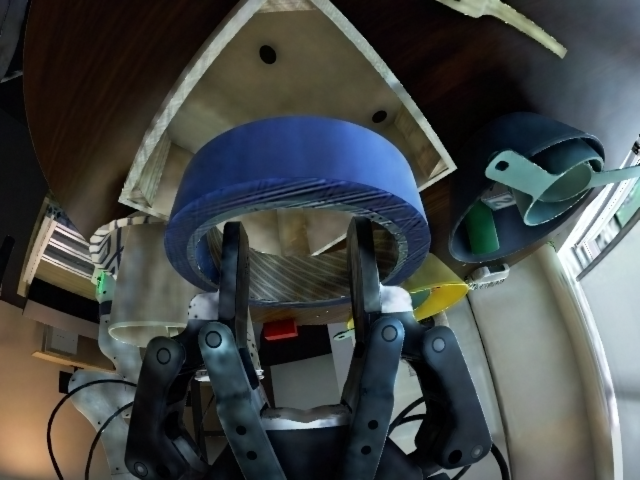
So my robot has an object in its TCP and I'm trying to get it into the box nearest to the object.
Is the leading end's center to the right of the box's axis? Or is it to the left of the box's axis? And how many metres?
0.000 m
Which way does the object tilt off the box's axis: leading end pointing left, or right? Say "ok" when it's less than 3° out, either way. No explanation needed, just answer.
Right
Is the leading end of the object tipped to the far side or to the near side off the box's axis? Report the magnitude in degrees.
2° to the near side
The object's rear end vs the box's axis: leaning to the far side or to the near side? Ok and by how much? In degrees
2° to the far side
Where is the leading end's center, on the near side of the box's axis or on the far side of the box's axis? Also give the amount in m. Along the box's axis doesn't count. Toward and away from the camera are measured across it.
0.002 m to the near side
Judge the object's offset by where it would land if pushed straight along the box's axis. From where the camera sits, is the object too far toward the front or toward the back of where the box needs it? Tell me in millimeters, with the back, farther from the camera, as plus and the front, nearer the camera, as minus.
-2 mm
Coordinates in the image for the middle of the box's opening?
[291, 176]
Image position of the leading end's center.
[297, 214]
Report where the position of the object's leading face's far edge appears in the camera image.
[305, 265]
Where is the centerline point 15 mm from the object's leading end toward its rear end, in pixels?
[297, 245]
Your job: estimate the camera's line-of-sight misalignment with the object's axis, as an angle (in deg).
54
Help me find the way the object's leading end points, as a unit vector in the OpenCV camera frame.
[-0.05, -0.86, 0.51]
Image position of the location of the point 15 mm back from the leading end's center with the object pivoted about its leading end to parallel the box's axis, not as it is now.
[302, 244]
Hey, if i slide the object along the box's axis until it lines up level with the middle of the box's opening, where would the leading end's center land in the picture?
[291, 172]
